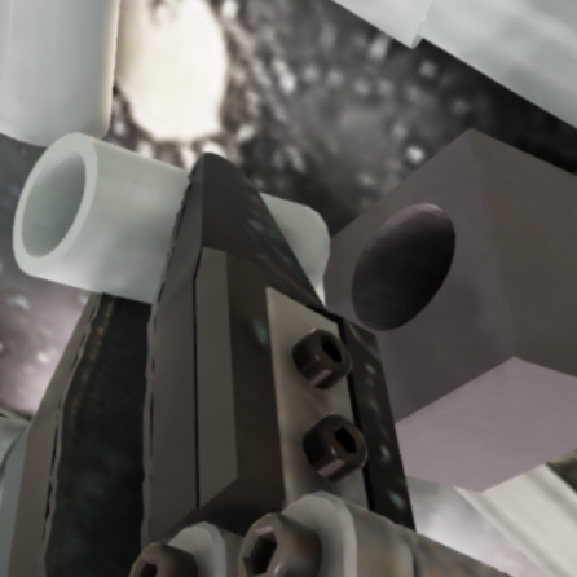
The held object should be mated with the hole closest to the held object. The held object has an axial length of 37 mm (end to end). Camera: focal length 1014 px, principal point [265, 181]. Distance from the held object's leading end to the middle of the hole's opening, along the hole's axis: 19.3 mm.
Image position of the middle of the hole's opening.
[400, 266]

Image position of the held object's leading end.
[274, 264]

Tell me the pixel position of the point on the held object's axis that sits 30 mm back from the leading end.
[100, 214]

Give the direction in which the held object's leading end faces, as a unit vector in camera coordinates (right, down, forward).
[0.72, 0.26, 0.64]

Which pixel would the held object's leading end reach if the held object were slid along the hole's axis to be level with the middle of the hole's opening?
[379, 298]

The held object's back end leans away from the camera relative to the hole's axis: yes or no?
no

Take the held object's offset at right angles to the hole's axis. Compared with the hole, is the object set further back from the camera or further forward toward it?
Further back

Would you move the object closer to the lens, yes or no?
Yes

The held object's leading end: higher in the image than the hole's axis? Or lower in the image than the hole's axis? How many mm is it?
lower, 5.6 mm

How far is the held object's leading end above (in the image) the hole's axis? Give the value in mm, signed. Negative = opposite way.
-5.6

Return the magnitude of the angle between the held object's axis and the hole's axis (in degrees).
12°
